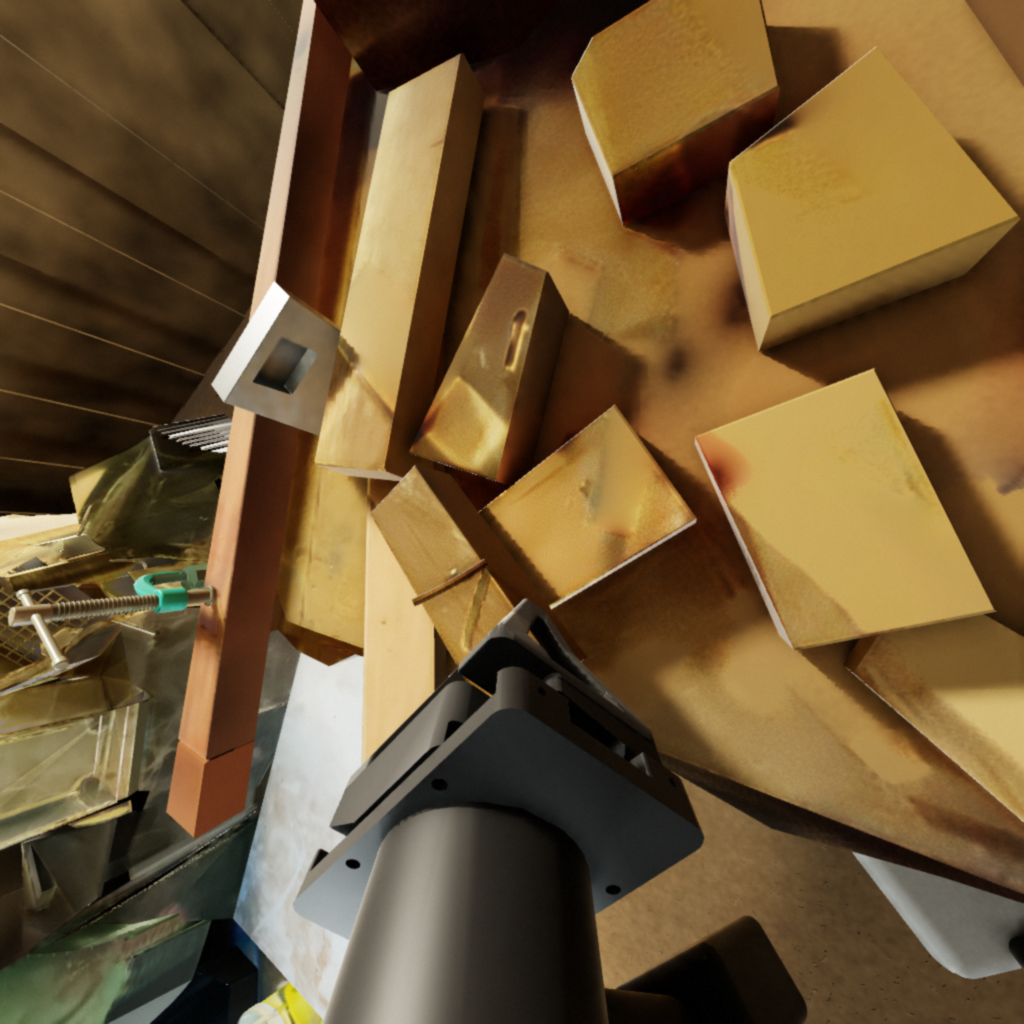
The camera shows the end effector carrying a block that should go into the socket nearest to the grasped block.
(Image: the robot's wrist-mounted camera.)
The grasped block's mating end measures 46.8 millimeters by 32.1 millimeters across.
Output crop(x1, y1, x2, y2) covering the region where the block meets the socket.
crop(80, 160, 590, 670)
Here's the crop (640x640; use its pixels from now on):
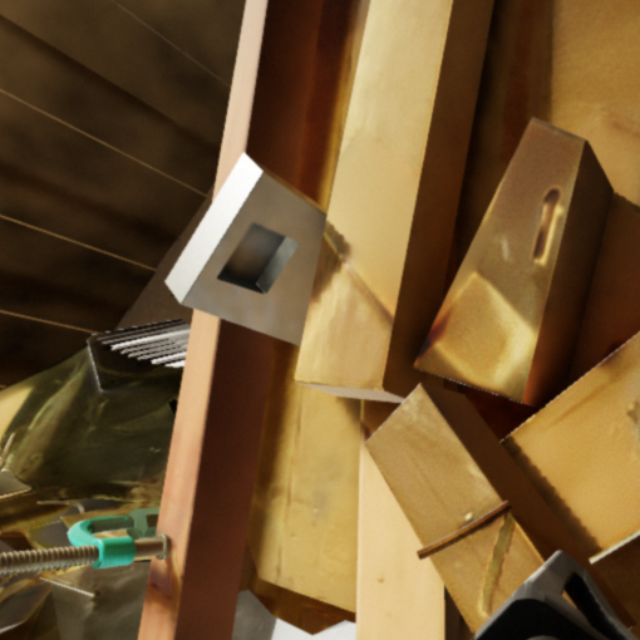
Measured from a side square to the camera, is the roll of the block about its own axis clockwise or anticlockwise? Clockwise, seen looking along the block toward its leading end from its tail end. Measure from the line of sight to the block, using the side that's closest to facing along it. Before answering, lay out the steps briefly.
Across its leading end, its midline runs from (387, 447) to (444, 386)
Square to the camera, that would run from (375, 441) to (454, 395)
So it's rolled about 27° anticlockwise
Answer: Anticlockwise
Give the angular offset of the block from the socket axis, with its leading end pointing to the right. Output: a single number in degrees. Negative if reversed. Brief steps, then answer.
Leading end at (415, 417)
50 mm back along its center line: (462, 493)
If it were straight, that would be at (475, 485)
The difference has a component of 15.5 px to the left
At about 2.18 px/mm, that's 15.5 / 2.18 = 7.1 mm
Its tail end leans asin(7.1 / 50) = 8° that way, so its leading end points to the right
Answer: 8
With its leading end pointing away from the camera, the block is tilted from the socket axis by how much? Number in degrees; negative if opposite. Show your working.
If it were straight, the block would be seen about 56° from end-on
It's seen about 54° from end-on
Its tail end leans 56 - 54 = 2° nearer to the camera, so its leading end points further from the camera
Answer: 2
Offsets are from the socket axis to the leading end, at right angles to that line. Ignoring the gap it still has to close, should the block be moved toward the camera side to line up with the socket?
No
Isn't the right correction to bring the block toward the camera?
No
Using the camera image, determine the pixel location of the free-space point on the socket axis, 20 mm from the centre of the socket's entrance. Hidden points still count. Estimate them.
(273, 275)
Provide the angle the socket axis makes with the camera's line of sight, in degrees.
34 degrees
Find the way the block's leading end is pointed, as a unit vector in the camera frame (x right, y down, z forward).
[-0.55, -0.72, 0.42]
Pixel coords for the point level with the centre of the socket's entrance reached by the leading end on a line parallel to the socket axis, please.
(257, 241)
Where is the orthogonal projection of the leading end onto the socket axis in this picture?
(412, 435)
